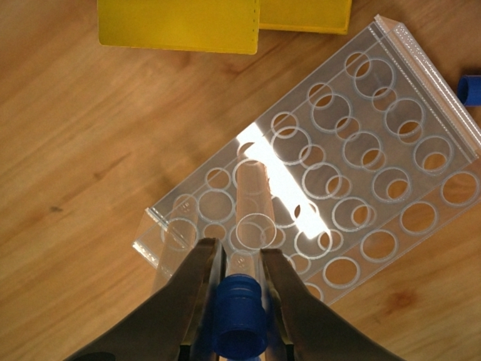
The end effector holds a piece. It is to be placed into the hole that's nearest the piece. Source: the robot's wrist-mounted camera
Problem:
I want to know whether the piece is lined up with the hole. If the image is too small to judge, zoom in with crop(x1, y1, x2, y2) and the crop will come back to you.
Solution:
crop(110, 151, 320, 361)
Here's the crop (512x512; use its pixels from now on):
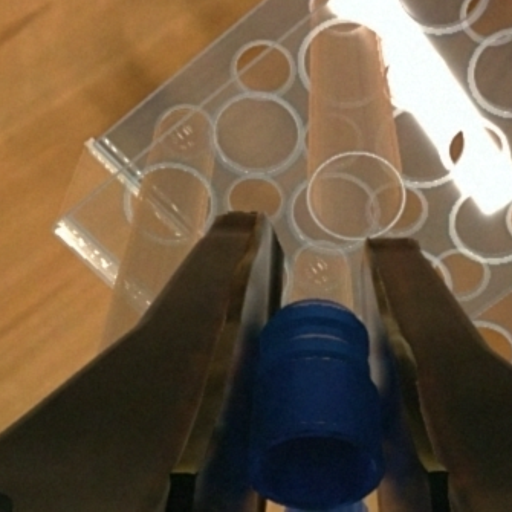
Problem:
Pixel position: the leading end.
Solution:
[314, 328]
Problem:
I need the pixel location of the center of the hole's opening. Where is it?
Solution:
[356, 196]
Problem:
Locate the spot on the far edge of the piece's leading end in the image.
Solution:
[315, 362]
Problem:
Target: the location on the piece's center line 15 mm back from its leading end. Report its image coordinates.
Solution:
[314, 456]
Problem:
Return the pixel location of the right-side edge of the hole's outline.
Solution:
[403, 195]
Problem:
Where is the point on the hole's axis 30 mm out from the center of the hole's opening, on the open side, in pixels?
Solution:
[362, 336]
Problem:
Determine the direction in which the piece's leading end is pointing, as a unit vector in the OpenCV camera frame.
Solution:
[0.00, -0.64, 0.77]
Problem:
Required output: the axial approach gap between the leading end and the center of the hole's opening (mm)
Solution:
28.3 mm
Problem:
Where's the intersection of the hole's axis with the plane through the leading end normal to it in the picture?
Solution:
[362, 326]
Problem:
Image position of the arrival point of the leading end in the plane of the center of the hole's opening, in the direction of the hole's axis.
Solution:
[316, 197]
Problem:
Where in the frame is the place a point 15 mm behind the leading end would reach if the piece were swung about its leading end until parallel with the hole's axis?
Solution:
[313, 421]
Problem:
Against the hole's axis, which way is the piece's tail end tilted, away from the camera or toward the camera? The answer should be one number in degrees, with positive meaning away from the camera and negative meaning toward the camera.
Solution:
17
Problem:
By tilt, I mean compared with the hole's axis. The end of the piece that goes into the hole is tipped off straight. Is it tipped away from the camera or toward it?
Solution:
toward
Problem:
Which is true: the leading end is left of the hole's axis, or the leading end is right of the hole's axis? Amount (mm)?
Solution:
Left, 4.8 mm
